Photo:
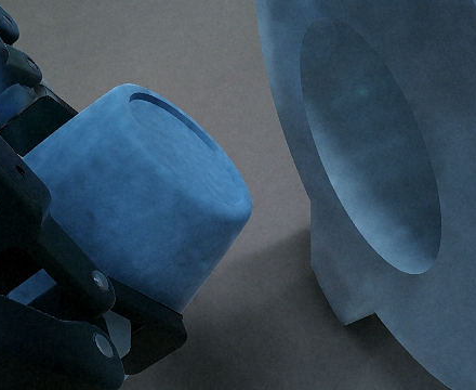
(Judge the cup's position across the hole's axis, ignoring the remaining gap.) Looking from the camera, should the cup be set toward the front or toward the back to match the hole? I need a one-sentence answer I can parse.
It should be set toward the front.
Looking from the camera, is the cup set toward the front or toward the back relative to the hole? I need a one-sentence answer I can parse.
It is set toward the back.
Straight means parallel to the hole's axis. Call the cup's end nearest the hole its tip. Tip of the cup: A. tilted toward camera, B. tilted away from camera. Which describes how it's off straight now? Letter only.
A
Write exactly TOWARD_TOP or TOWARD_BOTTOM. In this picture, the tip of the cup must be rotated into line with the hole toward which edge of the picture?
TOWARD_BOTTOM
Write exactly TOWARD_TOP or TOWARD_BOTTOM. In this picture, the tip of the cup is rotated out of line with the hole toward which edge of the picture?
TOWARD_TOP
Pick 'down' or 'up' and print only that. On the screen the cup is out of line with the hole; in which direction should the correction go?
down
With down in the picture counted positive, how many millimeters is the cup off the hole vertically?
-18 mm
